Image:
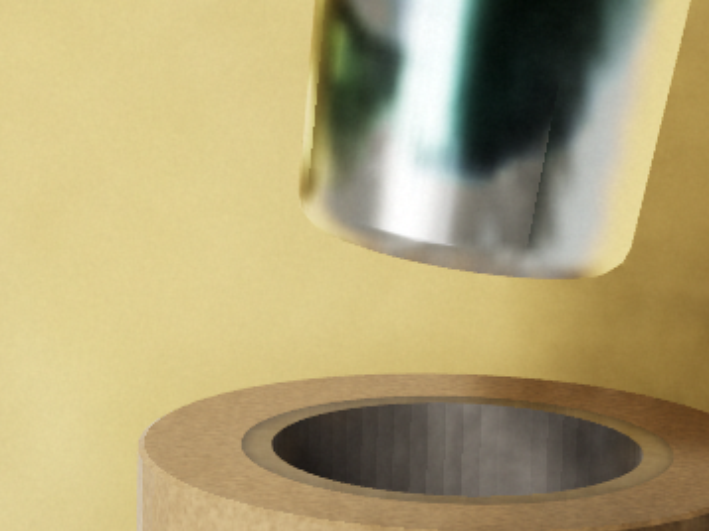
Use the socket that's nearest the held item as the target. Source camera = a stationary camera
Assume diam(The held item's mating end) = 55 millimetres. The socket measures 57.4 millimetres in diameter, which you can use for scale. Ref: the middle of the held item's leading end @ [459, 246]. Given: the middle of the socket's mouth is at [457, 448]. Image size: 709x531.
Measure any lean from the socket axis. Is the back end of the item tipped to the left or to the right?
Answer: right
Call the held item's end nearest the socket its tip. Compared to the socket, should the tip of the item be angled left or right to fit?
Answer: Right.
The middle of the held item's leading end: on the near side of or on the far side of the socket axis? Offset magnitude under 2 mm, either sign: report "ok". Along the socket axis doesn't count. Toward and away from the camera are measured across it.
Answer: ok
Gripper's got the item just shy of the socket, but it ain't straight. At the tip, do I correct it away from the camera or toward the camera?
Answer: Away
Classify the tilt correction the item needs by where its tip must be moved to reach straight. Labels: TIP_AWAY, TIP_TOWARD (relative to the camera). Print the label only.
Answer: TIP_AWAY
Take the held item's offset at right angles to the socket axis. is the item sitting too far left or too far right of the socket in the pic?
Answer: too far left
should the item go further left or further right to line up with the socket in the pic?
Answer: further right
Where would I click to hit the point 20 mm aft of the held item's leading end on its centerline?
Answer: [481, 118]
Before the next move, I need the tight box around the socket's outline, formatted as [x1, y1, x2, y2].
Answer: [272, 402, 642, 496]
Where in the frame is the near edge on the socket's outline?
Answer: [456, 496]
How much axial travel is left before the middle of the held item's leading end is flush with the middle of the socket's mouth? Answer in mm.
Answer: 31.8 mm
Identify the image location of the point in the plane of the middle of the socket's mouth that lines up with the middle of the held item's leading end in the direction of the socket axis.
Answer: [453, 447]
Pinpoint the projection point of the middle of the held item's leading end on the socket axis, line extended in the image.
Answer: [464, 246]
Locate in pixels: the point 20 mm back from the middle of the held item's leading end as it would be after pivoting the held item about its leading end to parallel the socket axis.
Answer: [464, 117]
